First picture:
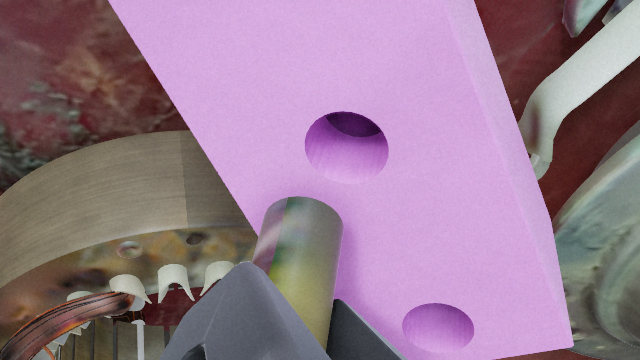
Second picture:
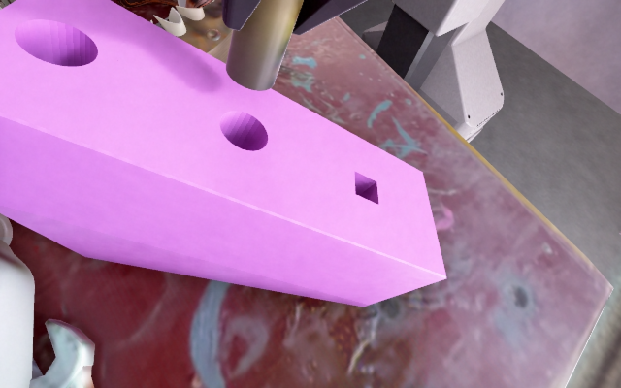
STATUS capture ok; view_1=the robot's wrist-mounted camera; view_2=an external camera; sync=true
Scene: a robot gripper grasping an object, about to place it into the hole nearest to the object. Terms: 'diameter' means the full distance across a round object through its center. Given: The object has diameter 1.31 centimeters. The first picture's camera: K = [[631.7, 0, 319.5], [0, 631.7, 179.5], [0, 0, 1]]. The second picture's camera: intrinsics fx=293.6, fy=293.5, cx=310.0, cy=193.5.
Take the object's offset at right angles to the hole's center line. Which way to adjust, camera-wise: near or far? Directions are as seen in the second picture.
Near.
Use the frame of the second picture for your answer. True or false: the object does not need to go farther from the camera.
True
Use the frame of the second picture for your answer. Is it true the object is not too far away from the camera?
No
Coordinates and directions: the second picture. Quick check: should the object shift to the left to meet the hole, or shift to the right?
It should shift to the right.
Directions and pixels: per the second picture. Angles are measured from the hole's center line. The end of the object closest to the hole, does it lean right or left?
It leans right.
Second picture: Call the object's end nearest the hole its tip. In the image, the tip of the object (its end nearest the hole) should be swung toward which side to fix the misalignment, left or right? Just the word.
left
